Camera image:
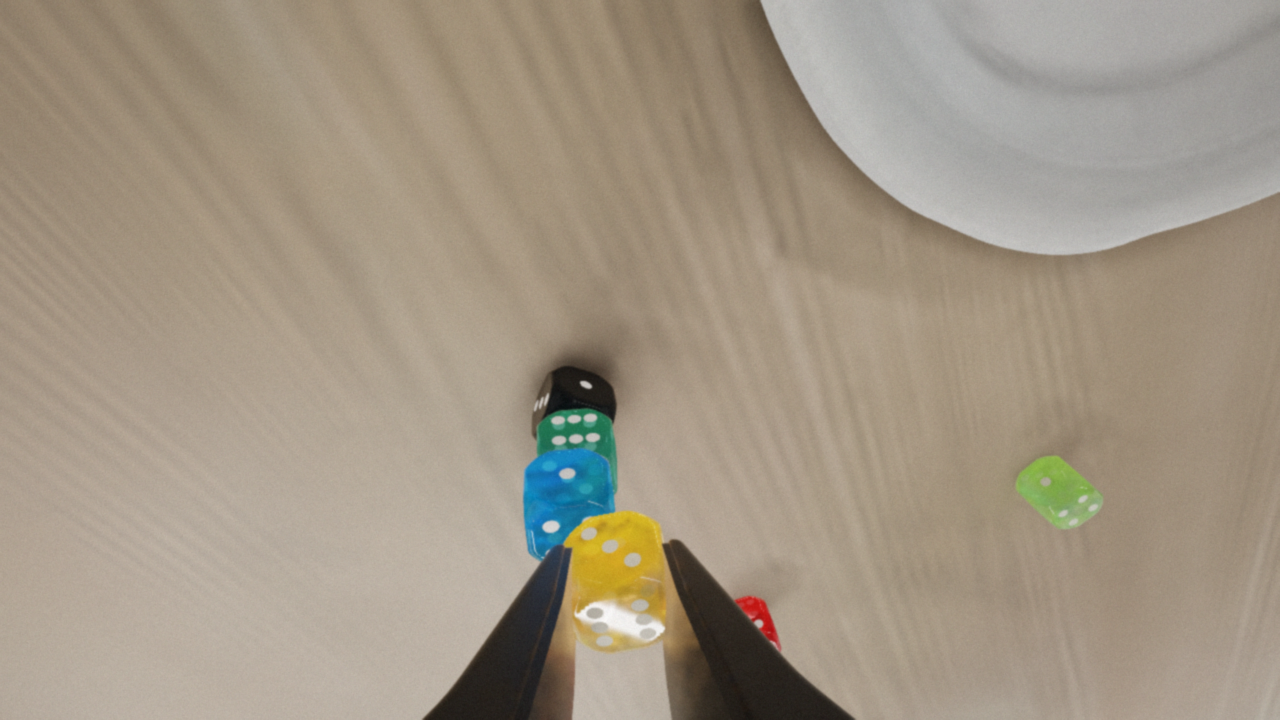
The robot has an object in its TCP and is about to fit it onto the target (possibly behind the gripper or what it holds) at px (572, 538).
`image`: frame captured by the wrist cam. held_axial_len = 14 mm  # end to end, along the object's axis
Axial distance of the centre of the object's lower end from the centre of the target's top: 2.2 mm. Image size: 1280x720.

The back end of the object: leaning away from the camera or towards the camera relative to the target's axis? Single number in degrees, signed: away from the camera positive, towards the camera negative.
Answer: -1
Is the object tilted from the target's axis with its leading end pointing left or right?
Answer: Right
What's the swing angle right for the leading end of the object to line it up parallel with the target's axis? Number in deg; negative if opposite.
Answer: -5
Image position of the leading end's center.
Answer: (618, 542)
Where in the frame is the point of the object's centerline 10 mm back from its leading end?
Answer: (620, 597)
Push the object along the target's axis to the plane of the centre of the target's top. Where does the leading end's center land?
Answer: (616, 531)
